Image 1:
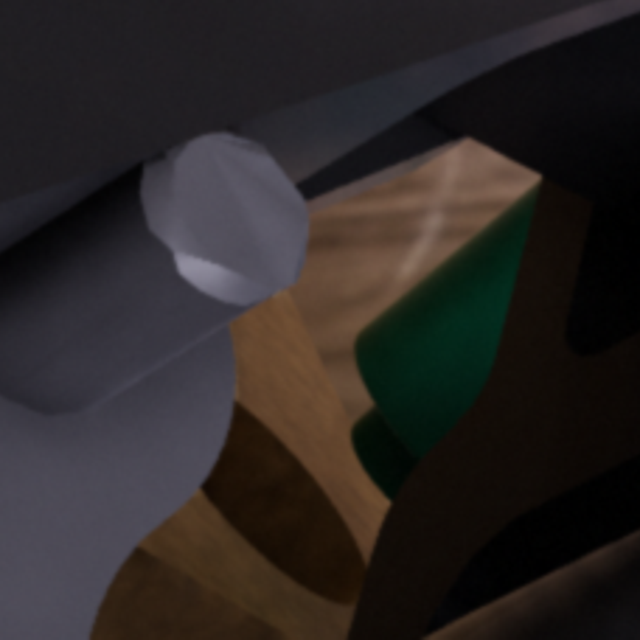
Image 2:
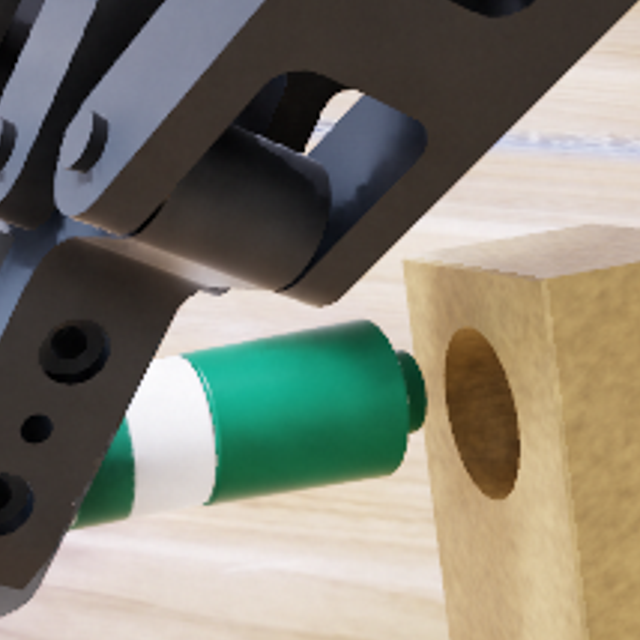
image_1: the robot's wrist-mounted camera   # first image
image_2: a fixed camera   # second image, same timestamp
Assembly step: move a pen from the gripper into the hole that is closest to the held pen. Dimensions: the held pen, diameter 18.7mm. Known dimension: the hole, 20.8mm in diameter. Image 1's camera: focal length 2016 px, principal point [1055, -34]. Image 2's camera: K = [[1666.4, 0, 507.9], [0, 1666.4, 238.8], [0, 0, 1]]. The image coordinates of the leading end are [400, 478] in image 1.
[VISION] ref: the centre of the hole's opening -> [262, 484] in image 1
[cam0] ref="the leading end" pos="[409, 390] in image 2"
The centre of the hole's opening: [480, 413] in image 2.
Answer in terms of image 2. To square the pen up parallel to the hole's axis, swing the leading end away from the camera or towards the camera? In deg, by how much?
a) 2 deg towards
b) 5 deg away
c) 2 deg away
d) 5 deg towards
d
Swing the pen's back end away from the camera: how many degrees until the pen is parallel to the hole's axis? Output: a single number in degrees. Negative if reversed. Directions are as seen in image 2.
5
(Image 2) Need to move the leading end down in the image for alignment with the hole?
yes
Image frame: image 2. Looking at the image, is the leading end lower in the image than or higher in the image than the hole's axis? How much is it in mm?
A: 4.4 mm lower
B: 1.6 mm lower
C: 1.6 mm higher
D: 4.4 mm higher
D
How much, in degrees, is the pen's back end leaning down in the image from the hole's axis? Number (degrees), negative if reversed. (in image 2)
-1
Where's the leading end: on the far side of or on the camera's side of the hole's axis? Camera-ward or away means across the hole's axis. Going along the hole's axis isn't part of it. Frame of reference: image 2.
far side
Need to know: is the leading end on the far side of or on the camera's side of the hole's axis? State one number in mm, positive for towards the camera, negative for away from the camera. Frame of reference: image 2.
-3.8
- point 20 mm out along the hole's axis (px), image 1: [496, 285]
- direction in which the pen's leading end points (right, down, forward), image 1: [-0.74, 0.67, -0.07]
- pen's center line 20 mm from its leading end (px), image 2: [250, 419]
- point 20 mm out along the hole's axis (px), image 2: [320, 448]
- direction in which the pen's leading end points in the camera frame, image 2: [0.86, -0.12, 0.49]
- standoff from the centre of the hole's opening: 6.7 mm
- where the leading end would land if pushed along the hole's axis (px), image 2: [460, 380]
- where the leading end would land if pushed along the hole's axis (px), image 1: [321, 547]
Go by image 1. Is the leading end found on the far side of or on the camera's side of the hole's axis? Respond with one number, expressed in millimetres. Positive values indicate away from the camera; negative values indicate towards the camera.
0.6
